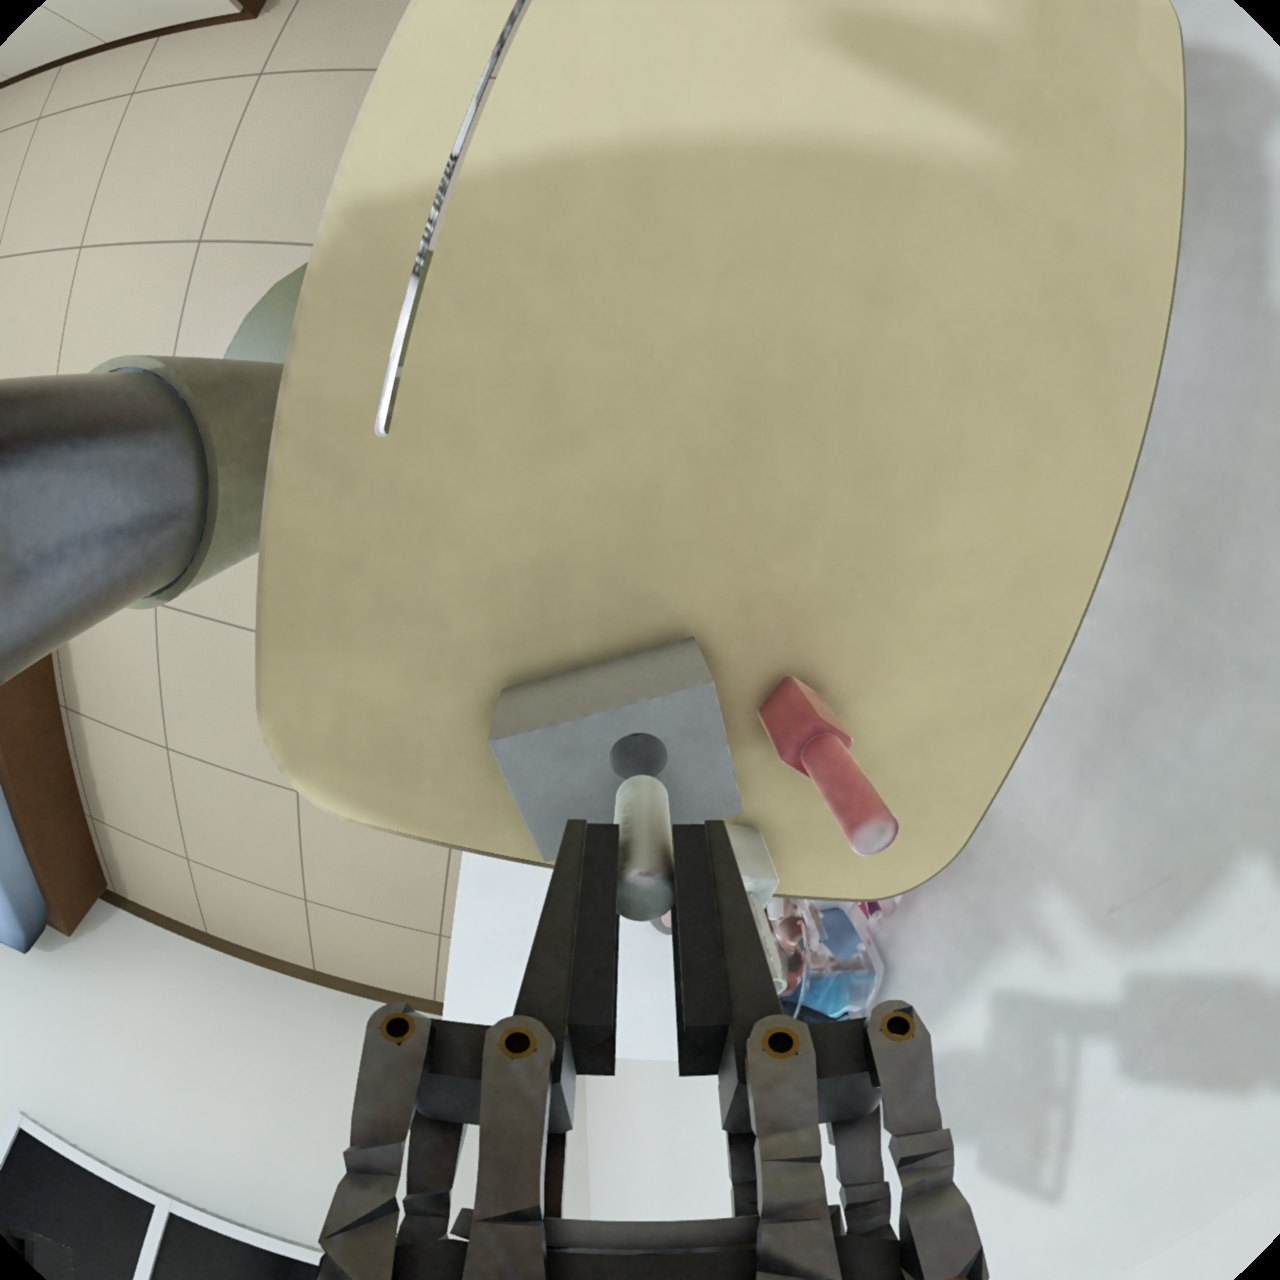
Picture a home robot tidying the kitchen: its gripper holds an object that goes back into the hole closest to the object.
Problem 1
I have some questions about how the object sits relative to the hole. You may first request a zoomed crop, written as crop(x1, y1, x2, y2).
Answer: crop(440, 600, 770, 930)
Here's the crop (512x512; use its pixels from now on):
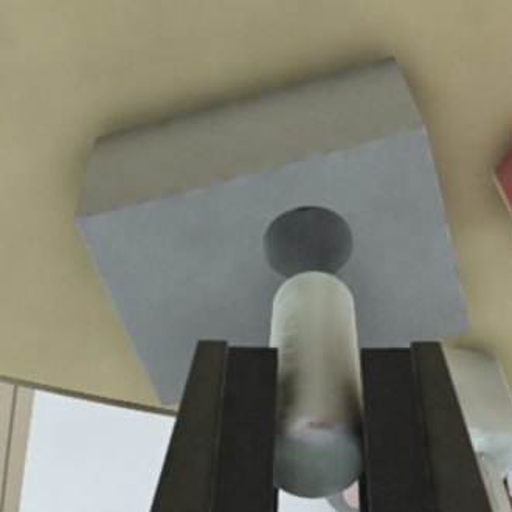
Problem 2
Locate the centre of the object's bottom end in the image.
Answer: (313, 303)
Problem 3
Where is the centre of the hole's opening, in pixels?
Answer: (308, 244)
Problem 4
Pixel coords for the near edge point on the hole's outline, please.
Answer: (302, 205)
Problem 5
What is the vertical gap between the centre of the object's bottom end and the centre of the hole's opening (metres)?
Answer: 0.0194 m
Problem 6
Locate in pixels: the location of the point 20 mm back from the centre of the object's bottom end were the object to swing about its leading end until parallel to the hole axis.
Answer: (323, 373)
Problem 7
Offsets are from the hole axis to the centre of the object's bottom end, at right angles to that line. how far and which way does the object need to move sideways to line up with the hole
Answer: 0.6 mm right
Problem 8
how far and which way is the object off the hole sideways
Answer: 0.6 mm left
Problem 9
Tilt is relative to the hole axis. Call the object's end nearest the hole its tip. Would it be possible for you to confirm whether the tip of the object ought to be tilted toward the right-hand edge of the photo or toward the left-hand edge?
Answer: It ought to be tilted toward the left-hand edge.
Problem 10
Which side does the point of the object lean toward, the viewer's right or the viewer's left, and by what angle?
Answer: The viewer's right, 3°
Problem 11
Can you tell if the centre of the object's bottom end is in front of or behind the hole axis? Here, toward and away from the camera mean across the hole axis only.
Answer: Behind
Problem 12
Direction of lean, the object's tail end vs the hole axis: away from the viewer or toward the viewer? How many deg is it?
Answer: Toward, 8°
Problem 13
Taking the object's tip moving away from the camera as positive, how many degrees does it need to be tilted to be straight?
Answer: -8°
